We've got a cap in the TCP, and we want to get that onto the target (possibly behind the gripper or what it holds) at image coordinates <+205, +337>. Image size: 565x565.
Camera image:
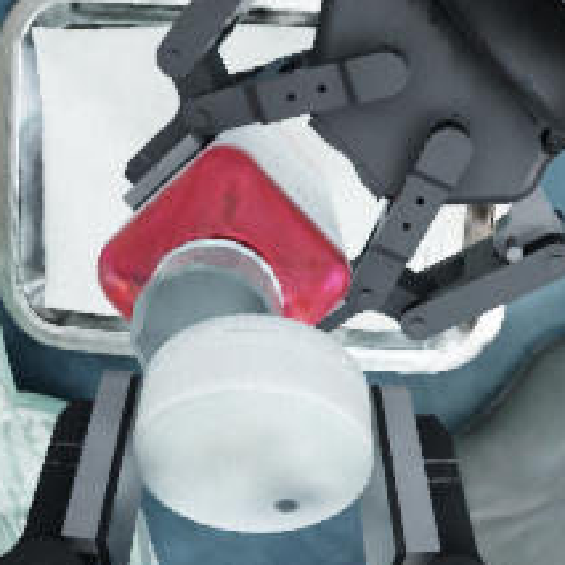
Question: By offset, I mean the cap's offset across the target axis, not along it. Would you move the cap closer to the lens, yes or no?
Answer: No

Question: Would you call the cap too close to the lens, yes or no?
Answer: Yes

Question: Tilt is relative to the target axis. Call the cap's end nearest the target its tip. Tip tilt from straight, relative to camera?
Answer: 20° toward the camera.

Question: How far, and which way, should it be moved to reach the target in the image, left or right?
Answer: 12.0 mm left

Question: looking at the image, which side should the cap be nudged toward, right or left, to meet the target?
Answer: left
